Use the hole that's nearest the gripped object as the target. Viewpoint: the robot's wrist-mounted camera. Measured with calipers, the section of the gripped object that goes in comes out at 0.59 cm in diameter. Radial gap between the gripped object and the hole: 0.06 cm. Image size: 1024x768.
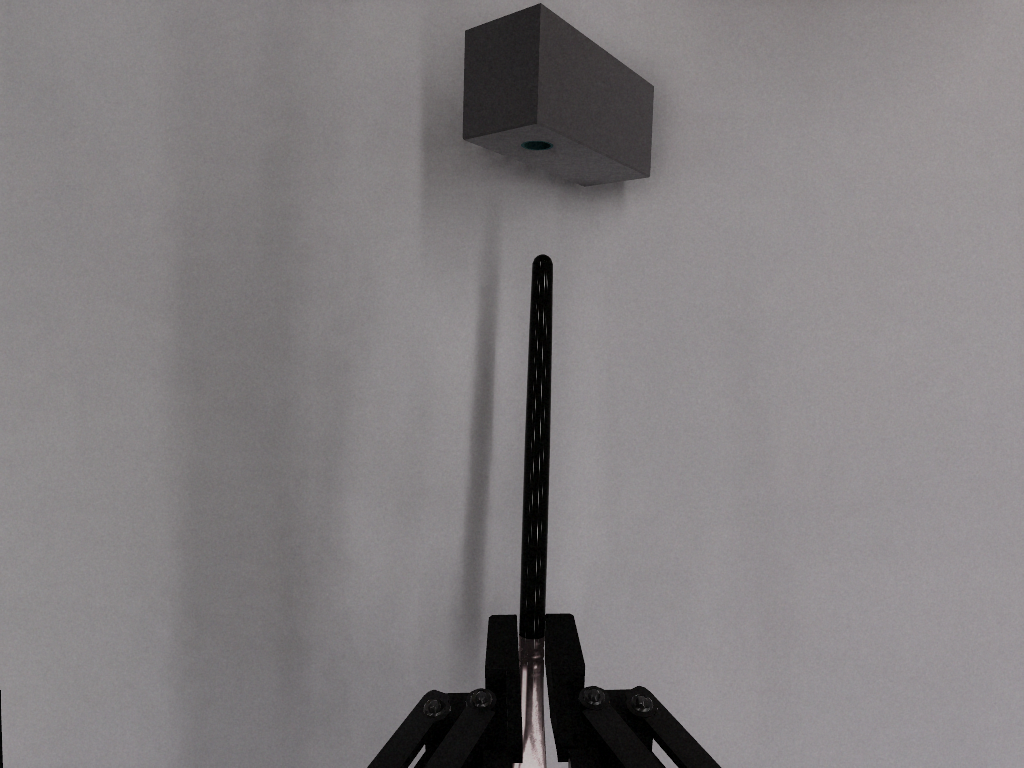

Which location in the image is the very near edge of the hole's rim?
[537, 141]

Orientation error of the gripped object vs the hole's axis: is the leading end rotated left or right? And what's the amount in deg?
0°

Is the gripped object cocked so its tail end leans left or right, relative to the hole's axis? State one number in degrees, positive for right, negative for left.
0

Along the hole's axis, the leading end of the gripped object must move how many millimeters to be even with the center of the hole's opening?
27.8 mm

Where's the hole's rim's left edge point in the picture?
[523, 145]

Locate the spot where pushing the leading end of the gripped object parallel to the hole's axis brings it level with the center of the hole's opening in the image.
[546, 148]

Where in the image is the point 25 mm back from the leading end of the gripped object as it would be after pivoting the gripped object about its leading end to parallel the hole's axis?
[539, 348]

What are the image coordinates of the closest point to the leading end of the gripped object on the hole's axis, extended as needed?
[533, 253]

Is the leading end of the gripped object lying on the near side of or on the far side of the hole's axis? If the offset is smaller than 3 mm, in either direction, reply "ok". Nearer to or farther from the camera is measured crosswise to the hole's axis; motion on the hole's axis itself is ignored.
ok

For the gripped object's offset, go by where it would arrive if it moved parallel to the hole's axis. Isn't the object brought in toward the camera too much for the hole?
No

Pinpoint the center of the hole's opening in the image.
[537, 145]

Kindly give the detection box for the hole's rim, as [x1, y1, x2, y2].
[523, 141, 550, 149]

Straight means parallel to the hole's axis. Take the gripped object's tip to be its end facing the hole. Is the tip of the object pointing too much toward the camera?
No

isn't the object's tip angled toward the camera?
no

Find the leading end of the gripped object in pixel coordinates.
[542, 254]

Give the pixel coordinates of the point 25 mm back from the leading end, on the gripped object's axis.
[540, 347]
